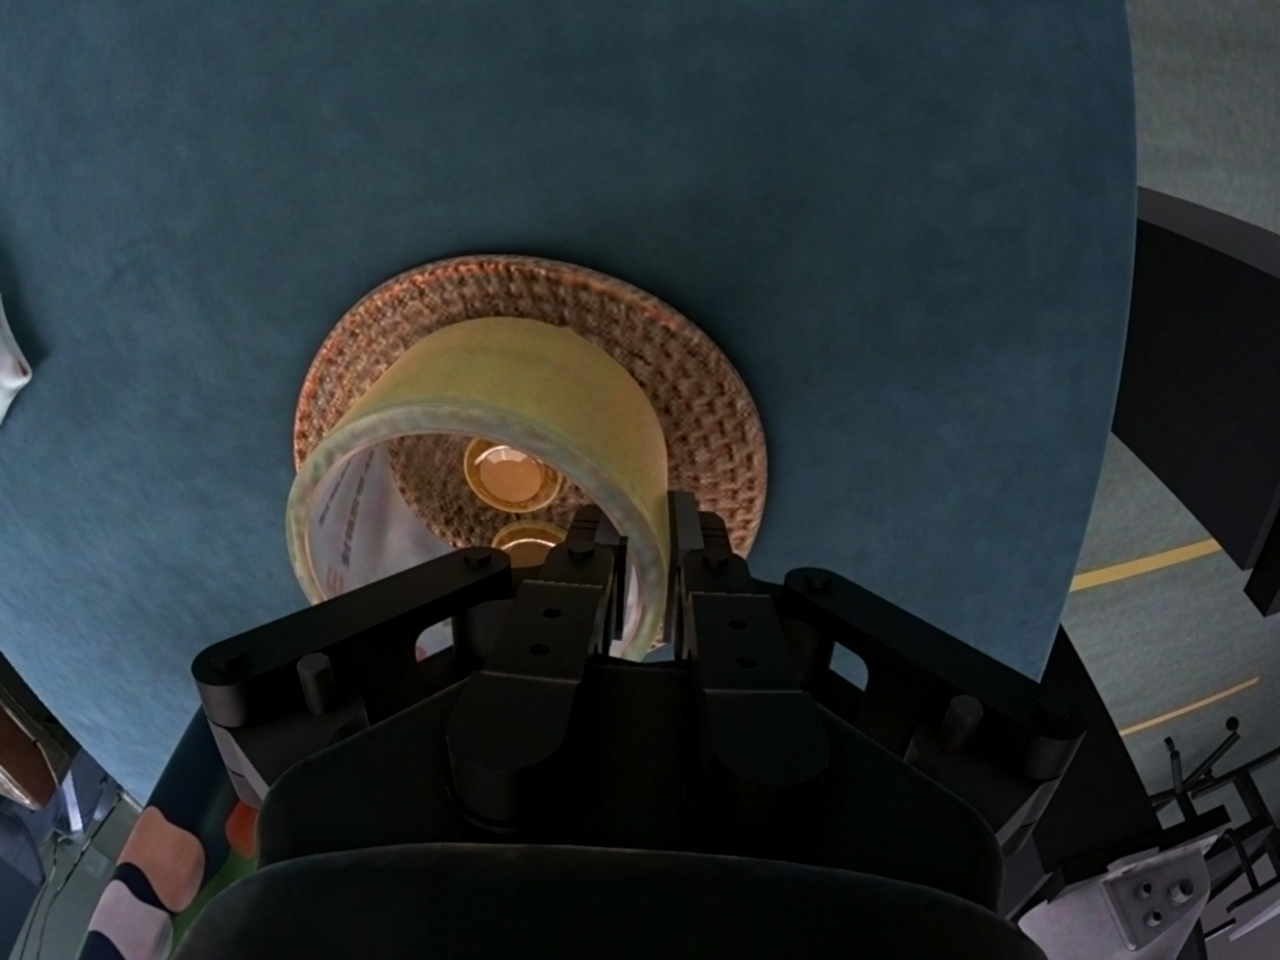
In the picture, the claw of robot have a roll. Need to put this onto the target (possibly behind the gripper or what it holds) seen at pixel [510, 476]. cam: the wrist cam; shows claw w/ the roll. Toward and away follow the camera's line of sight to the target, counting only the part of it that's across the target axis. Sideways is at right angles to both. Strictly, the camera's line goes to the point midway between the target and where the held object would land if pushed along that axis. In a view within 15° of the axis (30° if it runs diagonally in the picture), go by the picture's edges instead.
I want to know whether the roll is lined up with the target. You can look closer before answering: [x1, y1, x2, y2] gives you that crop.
[340, 280, 750, 690]
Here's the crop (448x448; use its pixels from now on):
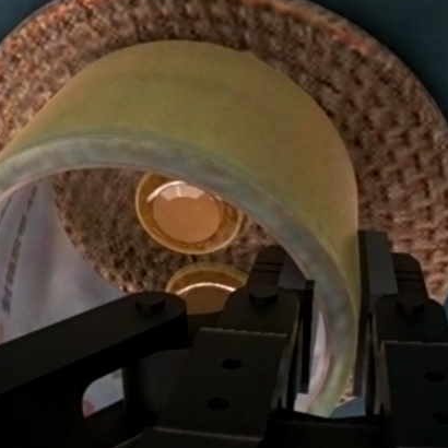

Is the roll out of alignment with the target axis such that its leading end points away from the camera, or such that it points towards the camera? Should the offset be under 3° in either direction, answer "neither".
neither

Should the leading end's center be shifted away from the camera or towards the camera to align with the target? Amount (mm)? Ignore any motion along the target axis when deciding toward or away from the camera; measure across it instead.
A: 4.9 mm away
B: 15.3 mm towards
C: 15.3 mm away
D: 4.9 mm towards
A

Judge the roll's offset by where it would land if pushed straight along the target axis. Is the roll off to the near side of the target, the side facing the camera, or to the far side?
near
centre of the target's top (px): (185, 214)
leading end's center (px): (187, 202)
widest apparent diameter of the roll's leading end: 333 px
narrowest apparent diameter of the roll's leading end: 282 px
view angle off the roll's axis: 34°
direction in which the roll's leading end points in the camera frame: [0.04, -0.53, 0.85]
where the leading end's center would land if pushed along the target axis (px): (189, 199)
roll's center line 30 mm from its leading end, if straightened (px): (160, 271)
